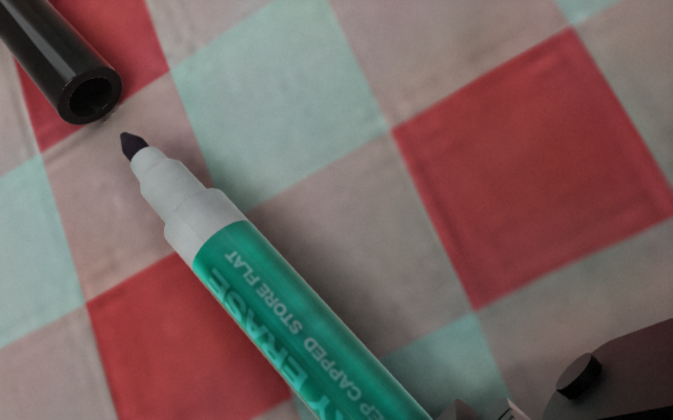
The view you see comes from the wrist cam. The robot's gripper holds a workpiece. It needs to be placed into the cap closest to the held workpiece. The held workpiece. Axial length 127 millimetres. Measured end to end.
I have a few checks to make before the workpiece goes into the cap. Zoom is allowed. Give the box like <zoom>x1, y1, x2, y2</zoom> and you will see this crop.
<zoom>0, 0, 250, 250</zoom>
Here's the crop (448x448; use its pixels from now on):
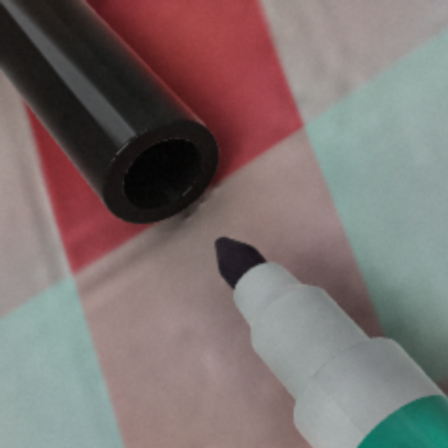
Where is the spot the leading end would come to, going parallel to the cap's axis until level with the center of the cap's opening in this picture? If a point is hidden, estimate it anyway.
(143, 152)
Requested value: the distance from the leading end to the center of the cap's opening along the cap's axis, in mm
18
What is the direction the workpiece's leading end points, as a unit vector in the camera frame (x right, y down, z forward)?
[-0.65, -0.66, 0.38]
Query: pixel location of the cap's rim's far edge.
(182, 196)
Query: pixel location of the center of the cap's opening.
(163, 174)
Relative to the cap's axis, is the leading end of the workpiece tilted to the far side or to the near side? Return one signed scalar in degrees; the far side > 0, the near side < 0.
-1
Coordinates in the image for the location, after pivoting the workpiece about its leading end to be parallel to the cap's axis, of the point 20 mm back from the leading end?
(313, 349)
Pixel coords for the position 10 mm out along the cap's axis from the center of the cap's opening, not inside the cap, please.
(205, 222)
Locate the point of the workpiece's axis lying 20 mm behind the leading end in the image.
(315, 349)
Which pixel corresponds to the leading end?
(219, 240)
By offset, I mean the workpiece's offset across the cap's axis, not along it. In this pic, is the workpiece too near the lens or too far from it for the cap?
Too near
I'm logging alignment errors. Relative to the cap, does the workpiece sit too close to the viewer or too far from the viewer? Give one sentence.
It sits too close to the viewer.
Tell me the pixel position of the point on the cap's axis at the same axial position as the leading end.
(238, 260)
